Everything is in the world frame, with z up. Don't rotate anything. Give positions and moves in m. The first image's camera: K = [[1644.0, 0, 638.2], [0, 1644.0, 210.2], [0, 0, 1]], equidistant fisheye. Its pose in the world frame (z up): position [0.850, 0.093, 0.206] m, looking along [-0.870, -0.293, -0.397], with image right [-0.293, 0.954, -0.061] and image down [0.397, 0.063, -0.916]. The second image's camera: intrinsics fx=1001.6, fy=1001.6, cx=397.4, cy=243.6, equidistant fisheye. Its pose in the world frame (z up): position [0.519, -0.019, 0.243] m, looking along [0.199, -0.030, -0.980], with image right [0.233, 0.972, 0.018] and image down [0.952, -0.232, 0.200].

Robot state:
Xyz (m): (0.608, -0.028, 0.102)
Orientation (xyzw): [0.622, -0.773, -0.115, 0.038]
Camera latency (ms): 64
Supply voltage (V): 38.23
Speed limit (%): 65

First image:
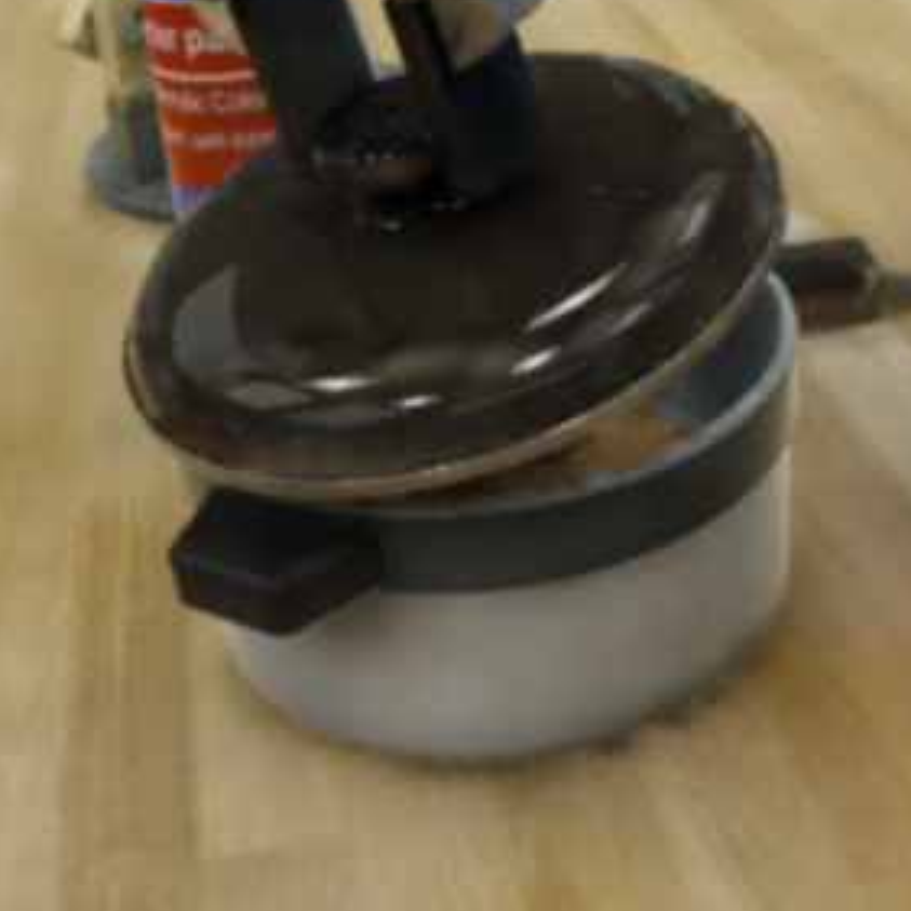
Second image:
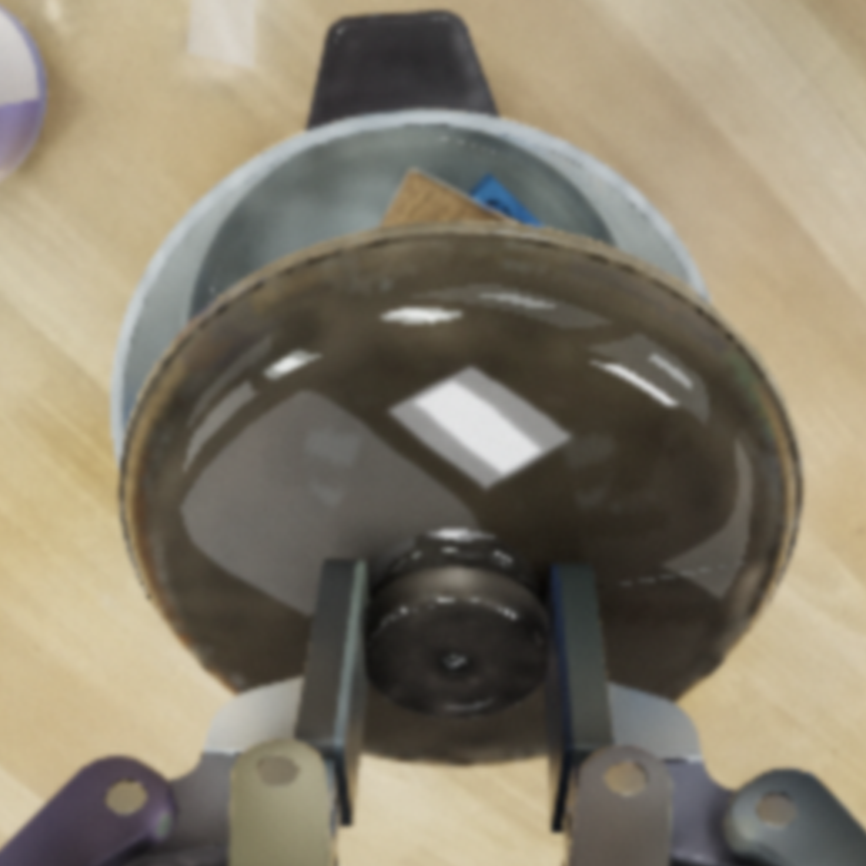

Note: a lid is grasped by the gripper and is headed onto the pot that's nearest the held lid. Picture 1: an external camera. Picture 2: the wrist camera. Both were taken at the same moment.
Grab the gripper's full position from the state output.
(0.608, -0.028, 0.102)

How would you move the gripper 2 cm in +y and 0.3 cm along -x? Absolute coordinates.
(0.605, -0.008, 0.102)

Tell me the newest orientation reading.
[0.622, -0.773, -0.115, 0.038]

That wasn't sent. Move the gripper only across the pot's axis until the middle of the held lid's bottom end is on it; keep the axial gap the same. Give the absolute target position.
(0.594, -0.031, 0.102)
